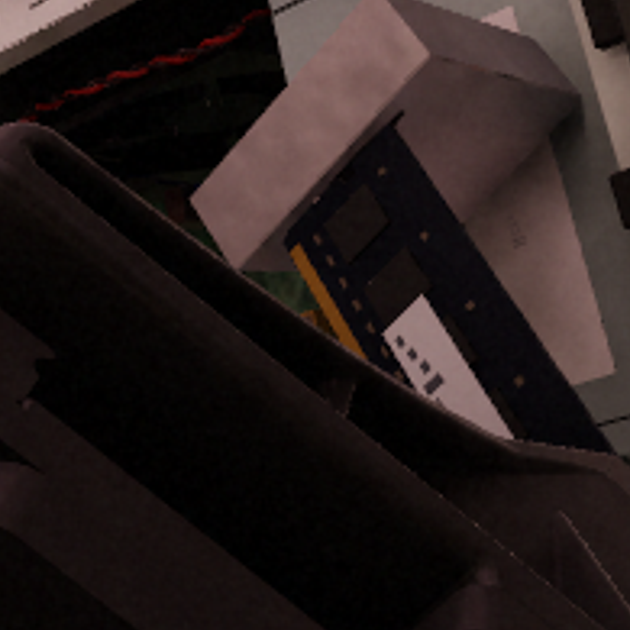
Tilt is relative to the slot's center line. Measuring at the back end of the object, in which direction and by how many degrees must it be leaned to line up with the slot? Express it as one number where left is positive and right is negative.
-3°
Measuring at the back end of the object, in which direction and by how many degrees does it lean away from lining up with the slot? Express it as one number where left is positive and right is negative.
+3°
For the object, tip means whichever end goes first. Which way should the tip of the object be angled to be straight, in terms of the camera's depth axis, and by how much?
Toward the camera, 3°
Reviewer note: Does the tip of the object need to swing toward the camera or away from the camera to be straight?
The tip needs to swing 3° toward the camera.
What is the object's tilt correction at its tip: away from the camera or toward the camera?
The tip needs 3° toward the camera.
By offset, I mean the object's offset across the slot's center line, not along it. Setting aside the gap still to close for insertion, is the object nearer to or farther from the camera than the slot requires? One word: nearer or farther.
nearer
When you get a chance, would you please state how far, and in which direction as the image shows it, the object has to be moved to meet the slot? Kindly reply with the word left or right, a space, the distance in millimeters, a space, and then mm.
right 2.7 mm
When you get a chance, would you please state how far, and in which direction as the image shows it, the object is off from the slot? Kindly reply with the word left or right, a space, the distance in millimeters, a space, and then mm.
left 2.7 mm
